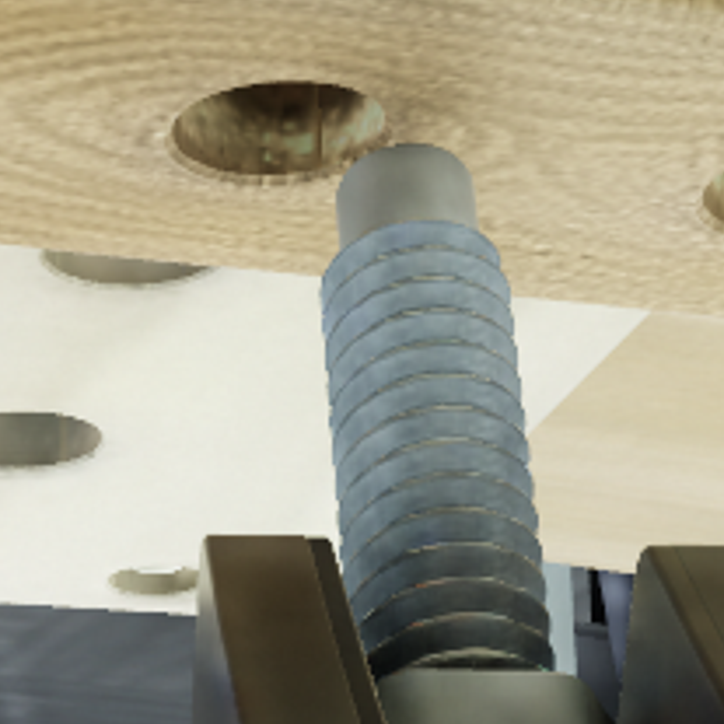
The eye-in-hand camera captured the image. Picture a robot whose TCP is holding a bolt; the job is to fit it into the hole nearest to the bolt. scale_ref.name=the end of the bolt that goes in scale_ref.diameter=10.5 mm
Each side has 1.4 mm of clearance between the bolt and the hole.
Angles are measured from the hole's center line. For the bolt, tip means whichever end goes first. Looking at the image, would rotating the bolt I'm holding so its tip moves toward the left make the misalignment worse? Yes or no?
Yes
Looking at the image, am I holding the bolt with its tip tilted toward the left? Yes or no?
Yes
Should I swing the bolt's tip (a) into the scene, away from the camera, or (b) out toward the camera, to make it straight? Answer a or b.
b
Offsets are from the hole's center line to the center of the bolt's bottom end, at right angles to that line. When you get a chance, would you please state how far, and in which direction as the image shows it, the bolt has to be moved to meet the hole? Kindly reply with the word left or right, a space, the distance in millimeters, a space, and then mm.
left 7.5 mm
